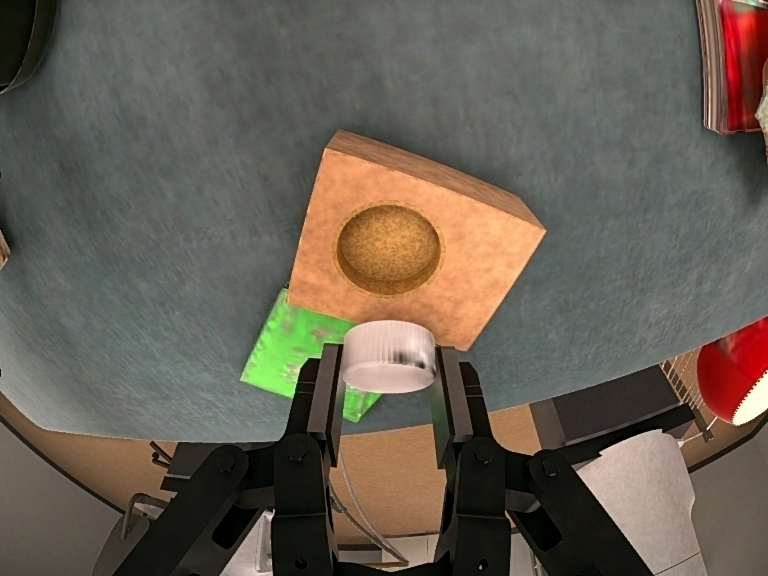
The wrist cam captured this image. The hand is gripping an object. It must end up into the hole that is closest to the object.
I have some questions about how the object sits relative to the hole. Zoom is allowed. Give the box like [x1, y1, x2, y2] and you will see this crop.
[200, 110, 510, 420]
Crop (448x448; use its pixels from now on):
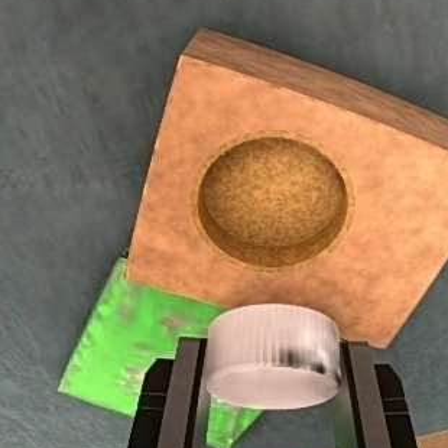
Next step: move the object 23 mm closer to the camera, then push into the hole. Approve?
Not yet. Swing the object's back end 20 deg closer to the camera, pivoting on its leading end. Then make that move, and slide it straight in.
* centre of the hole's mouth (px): [272, 207]
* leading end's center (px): [273, 330]
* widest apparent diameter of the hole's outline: 151 px
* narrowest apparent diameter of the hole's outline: 129 px
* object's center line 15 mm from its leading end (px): [272, 388]
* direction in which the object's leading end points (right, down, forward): [0.02, -0.83, 0.55]
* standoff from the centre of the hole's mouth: 19 mm
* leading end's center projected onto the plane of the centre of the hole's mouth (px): [273, 280]
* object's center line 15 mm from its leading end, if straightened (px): [273, 376]
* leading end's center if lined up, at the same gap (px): [272, 252]
